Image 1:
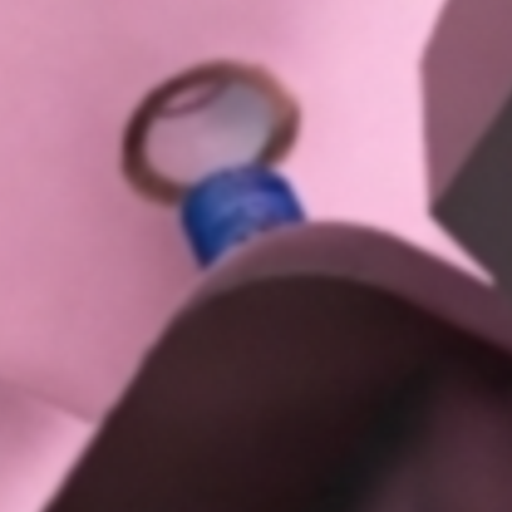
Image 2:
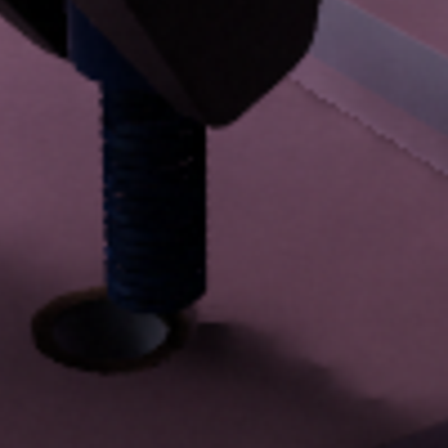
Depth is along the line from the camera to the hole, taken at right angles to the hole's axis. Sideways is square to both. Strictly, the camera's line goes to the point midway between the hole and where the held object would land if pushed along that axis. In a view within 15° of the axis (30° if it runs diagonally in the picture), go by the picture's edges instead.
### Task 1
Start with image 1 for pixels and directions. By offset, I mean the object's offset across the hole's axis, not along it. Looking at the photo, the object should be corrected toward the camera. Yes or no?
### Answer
Yes
